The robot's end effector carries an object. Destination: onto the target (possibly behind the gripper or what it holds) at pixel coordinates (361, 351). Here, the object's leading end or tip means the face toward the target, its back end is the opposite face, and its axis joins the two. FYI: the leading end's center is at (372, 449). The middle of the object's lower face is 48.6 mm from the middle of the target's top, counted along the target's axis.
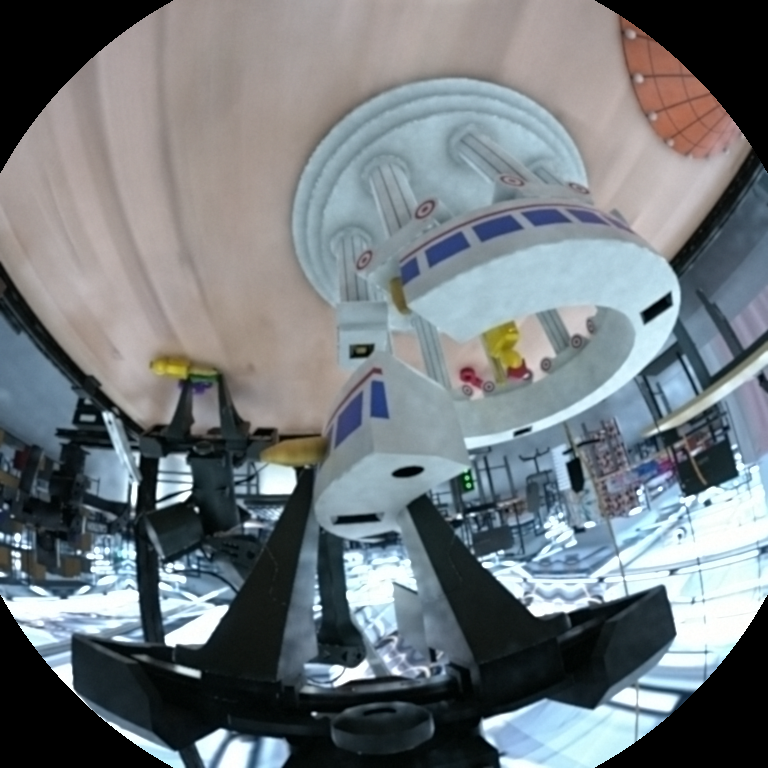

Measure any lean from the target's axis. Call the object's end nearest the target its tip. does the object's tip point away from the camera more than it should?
yes
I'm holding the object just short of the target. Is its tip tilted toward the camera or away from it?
Away from the camera.
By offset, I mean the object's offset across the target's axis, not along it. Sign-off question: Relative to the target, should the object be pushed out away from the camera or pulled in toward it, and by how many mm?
Out away from the camera, 2 mm
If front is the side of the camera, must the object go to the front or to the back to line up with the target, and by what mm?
To the back, 2 mm.
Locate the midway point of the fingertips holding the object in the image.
(354, 469)
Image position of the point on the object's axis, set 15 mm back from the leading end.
(376, 485)
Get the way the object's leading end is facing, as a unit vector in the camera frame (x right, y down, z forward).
[-0.12, -0.78, 0.62]
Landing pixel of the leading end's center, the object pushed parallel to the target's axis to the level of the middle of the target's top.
(361, 349)
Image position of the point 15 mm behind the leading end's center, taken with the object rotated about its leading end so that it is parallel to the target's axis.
(376, 486)
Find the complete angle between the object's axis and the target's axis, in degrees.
9
